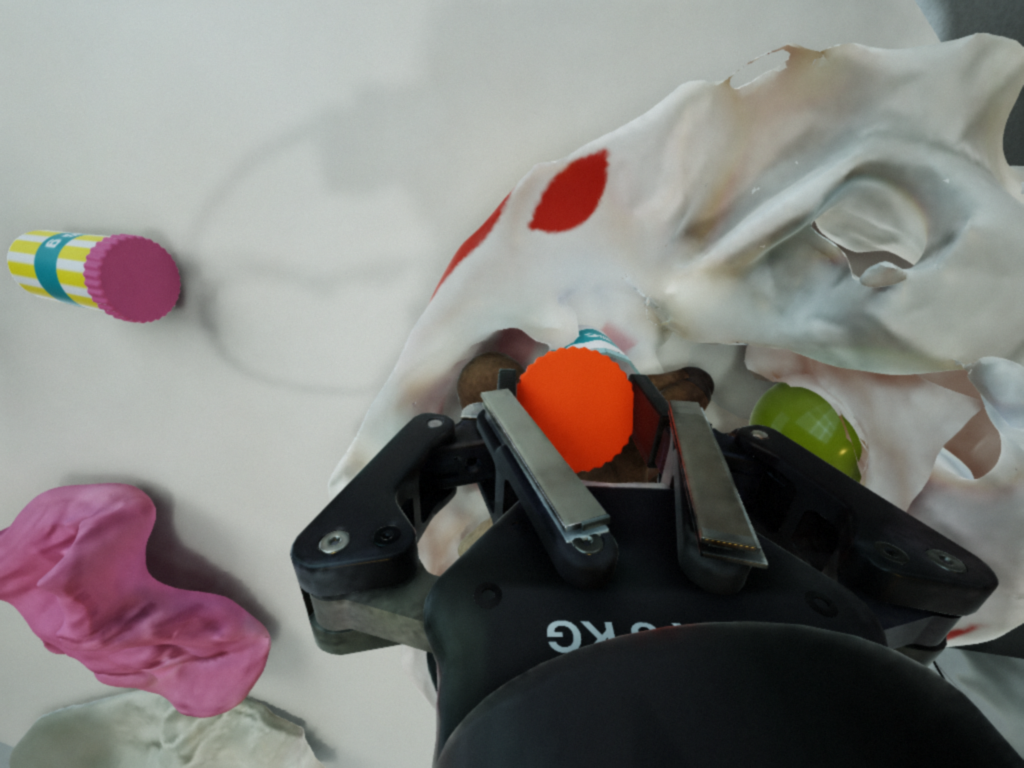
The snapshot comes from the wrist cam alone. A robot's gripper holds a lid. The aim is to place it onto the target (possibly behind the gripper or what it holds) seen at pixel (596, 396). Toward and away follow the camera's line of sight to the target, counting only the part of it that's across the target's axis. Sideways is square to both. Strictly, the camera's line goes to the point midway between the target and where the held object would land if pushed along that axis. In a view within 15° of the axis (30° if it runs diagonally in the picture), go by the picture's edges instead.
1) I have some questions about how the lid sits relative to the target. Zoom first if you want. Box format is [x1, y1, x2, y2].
[390, 220, 660, 490]
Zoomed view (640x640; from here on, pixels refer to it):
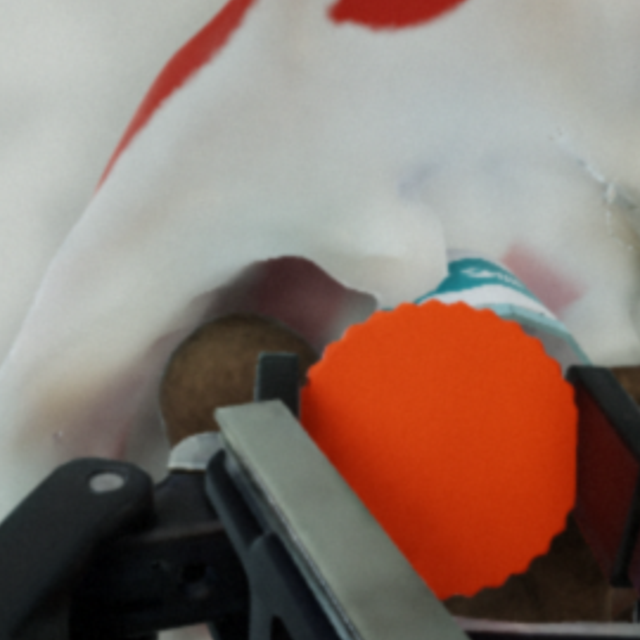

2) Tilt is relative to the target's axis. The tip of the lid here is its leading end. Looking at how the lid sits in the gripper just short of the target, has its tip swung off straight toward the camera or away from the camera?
Its tip has swung 26° away from the camera.

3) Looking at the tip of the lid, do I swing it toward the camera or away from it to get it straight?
Toward

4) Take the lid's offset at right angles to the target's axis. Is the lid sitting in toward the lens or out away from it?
in

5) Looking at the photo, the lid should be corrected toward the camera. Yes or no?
No

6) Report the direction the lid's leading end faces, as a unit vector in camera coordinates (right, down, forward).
[-0.03, 0.02, 1.00]

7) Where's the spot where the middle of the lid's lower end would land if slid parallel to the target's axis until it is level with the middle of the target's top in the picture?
[416, 395]

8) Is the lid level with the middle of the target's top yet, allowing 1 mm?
no

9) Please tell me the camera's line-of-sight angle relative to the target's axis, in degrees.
31

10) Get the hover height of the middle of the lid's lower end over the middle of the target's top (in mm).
20

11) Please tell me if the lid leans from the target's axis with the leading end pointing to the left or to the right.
left

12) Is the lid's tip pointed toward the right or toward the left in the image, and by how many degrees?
Toward the left, 11°

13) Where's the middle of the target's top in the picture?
[490, 419]

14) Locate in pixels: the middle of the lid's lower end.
[430, 447]
